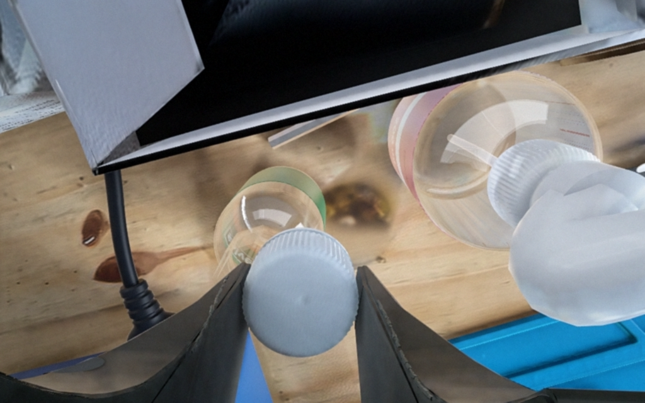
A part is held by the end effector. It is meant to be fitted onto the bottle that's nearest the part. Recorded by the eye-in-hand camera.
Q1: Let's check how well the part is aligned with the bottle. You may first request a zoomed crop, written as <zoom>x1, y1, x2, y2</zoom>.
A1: <zoom>150, 113, 440, 403</zoom>
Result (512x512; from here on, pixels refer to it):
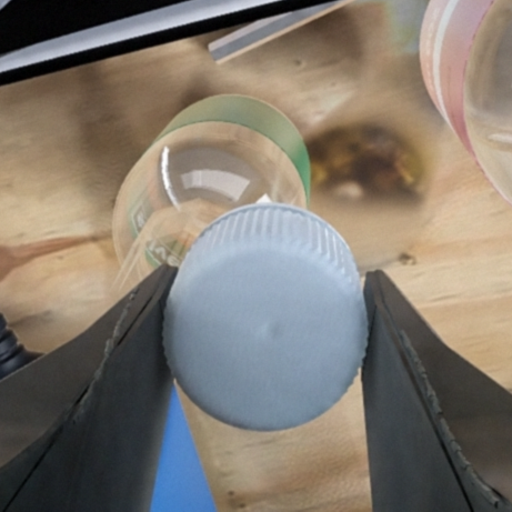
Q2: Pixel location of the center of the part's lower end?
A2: (269, 290)
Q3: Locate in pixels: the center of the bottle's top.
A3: (180, 298)
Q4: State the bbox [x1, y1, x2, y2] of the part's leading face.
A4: [179, 202, 359, 375]
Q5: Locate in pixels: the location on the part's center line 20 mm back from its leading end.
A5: (265, 331)
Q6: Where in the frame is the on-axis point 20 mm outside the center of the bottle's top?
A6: (161, 348)
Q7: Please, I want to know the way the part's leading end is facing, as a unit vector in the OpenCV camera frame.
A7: [-0.01, -0.16, 0.99]
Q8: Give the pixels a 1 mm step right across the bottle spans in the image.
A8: 5.4
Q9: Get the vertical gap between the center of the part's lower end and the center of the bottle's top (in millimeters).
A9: 7 mm
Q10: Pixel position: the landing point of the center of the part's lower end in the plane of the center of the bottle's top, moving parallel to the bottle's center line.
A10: (271, 275)
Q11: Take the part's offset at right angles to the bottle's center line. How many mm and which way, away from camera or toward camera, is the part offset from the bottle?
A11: 9 mm toward the camera.
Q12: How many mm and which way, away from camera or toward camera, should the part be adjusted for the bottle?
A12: 9 mm away from the camera.
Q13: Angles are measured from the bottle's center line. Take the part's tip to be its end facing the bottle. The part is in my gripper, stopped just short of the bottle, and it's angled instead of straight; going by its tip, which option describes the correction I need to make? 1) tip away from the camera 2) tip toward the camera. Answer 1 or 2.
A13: 2
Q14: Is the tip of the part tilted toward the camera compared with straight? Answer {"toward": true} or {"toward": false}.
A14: {"toward": false}
